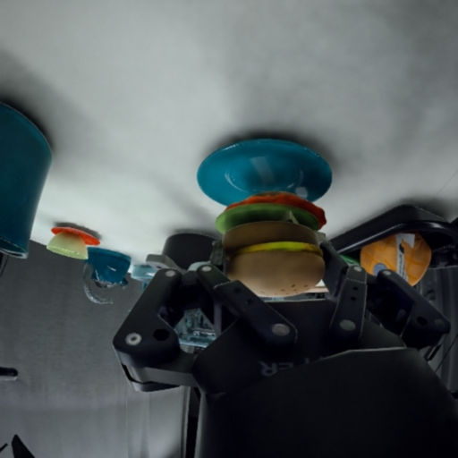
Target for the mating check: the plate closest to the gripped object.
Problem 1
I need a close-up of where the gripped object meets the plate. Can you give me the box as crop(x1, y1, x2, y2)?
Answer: crop(170, 60, 420, 310)
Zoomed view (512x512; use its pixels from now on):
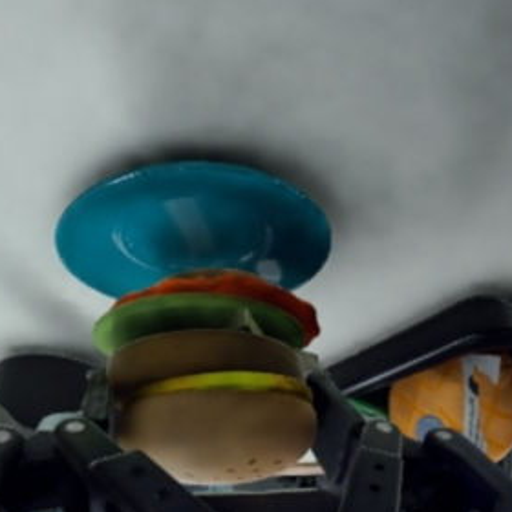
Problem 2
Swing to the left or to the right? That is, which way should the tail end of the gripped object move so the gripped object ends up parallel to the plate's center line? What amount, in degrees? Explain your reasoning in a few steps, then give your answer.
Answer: Leading end at (211, 299)
50 mm back along its center line: (215, 433)
If it were straight, that would be at (210, 434)
The difference has a component of 4.4 px to the right
At about 2.96 px/mm, that's 4.4 / 2.96 = 1.5 mm
Its tail end leans asin(1.5 / 50) = 2° that way, so its leading end points to the left
So: Left, 2°
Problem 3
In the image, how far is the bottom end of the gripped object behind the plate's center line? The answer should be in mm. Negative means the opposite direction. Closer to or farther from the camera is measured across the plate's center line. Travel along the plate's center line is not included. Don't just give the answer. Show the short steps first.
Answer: Leading end at (211, 299), plate at (192, 257)
Gap along the axis ≈ 11.5 mm
Pushed straight in, it lands at (210, 272)
Its miss has a component of 15.5 px away from the viewer
Scale that way ≈ 1.32 px/mm
Offset = 15.5 / 1.32 = 11.7 mm
So: 11.7
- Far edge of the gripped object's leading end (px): (210, 327)
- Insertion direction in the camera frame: [0.06, -0.94, 0.33]
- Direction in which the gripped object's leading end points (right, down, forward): [0.04, -0.93, 0.37]
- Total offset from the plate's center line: 13.5 mm
